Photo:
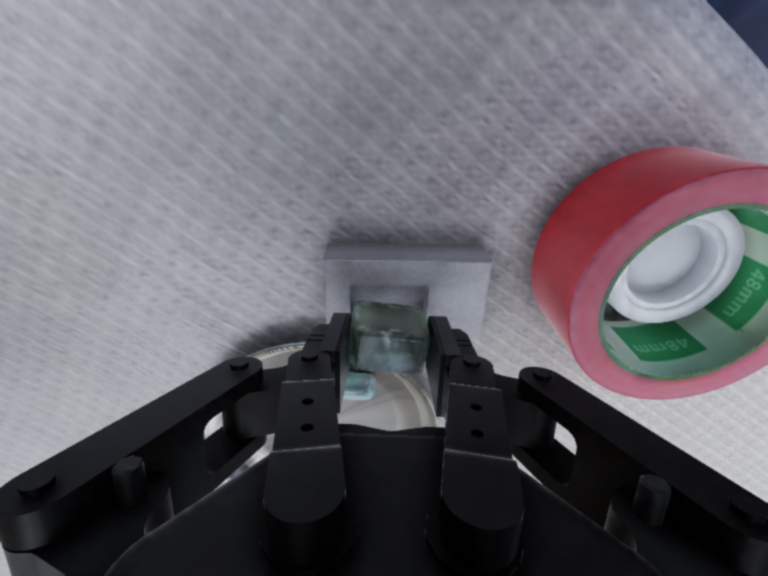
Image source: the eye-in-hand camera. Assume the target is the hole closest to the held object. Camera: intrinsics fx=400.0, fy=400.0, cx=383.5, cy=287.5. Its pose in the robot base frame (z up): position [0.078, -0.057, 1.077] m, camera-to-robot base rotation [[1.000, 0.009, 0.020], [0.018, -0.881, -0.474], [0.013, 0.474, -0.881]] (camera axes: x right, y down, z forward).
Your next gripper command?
Turn the held object 7° anticlockwise, as seen from its tail end. Then guide it straight in.
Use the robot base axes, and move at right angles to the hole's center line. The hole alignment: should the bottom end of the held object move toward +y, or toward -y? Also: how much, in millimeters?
0 mm
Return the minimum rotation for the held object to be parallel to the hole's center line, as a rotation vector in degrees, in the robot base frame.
[0, 1, 0]
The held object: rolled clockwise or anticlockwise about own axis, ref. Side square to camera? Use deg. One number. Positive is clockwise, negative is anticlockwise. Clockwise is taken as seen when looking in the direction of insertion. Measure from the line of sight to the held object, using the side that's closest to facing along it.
9
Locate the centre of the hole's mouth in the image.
[387, 307]
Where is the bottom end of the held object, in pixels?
[387, 319]
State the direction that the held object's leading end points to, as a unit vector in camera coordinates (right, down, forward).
[0.00, -0.47, 0.88]
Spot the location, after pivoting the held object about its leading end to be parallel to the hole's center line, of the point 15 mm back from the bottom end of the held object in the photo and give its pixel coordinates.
[388, 339]
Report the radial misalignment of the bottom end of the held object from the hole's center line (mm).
0
